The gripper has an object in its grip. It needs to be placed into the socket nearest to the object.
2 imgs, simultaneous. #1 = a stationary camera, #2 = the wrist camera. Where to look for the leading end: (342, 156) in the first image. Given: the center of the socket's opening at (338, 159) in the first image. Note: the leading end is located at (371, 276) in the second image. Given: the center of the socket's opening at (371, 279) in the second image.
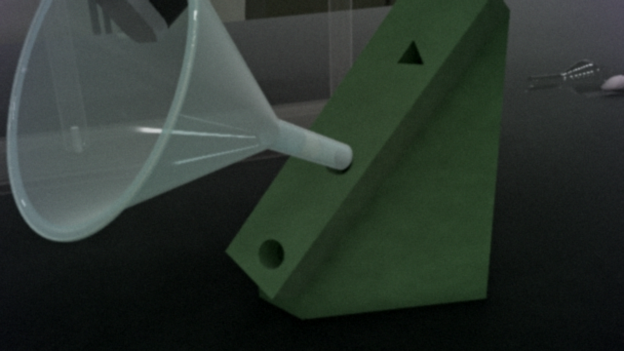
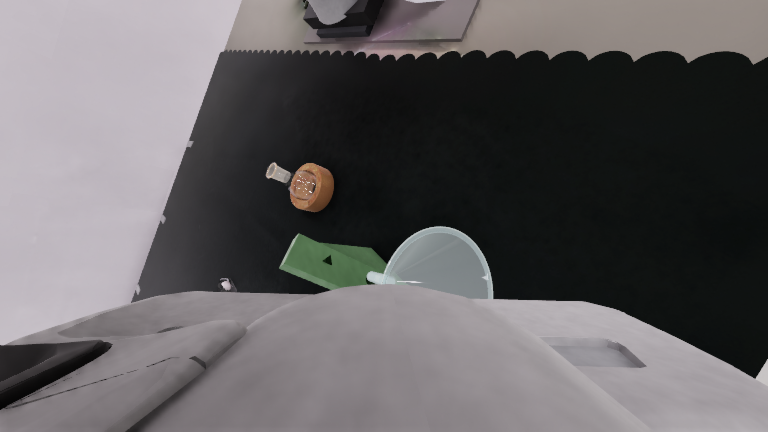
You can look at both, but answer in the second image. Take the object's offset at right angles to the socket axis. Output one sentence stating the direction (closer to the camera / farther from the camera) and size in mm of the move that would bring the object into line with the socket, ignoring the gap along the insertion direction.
Move it 0.8 mm farther from the camera.
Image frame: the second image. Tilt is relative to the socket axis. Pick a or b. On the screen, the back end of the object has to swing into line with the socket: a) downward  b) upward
b
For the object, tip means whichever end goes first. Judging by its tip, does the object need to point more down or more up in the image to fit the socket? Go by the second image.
down
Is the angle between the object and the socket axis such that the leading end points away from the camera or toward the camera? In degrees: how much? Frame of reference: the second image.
Away, 7°
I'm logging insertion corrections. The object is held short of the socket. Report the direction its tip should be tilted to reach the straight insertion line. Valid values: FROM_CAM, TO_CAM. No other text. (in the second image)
TO_CAM
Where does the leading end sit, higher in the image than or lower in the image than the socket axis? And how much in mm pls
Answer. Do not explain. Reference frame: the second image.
Higher, 3.3 mm
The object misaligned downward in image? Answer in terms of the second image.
No
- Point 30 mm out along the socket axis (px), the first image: (300, 152)
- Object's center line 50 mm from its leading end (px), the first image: (247, 125)
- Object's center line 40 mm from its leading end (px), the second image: (390, 282)
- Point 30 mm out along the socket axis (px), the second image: (386, 275)
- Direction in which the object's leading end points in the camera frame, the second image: [-0.46, 0.08, 0.88]
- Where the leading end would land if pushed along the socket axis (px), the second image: (369, 276)
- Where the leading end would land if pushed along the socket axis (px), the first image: (345, 157)
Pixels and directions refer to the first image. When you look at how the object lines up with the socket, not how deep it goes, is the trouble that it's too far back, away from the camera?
No
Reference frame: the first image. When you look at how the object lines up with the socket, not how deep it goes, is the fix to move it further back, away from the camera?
Yes
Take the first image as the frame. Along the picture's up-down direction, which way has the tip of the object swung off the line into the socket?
Downward
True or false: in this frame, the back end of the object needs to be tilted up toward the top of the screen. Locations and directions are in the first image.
False
